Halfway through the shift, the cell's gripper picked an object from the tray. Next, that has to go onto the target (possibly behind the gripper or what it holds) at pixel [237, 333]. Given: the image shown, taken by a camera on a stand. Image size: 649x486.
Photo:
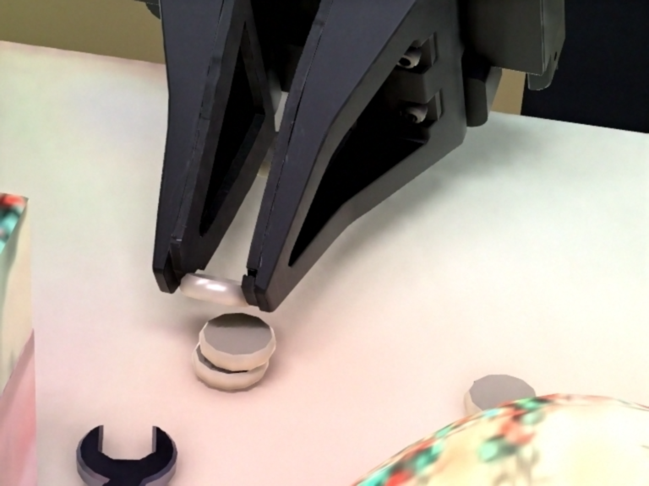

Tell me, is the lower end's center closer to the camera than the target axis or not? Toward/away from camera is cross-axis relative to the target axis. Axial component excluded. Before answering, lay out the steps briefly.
Lower end at (216, 300), target at (237, 333)
Gap along the axis ≈ 5.4 mm
Pushed straight on, it lands at (215, 320)
Its miss has a component of 12.3 px farther from the camera
Scale that way ≈ 2.87 px/mm
Offset = 12.3 / 2.87 = 4.3 mm
Final answer: no
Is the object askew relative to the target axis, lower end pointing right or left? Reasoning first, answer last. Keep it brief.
Lower end at (216, 300)
10 mm back along its center line: (225, 254)
If it were straight, that would be at (218, 262)
The difference has a component of 7.0 px right
At about 4.75 px/mm, that's 7.0 / 4.75 = 1.5 mm
Its top leans asin(1.5 / 10) = 9° that way, so its lower end points left
Final answer: left
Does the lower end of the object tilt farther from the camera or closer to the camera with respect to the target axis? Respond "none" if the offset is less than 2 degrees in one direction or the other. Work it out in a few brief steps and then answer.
If it were straight, the object would be seen about 53° from end-on
It's seen about 86° from end-on
Its top leans 86 - 53 = 33° farther from the camera, so its lower end points closer to the camera
Final answer: closer
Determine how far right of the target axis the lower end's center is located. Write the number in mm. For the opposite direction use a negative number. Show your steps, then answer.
Lower end at (216, 300), target at (237, 333)
Gap along the axis ≈ 5.4 mm
Pushed straight on, it lands at (215, 320)
Its miss has a component of 22.5 px left
Scale that way ≈ 4.7 px/mm
Offset = 22.5 / 4.7 = 4.8 mm
Final answer: -4.8
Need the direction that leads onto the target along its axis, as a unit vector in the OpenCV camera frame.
[-0.06, 0.81, 0.58]
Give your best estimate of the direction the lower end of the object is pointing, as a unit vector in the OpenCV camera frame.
[-0.19, 0.98, 0.04]
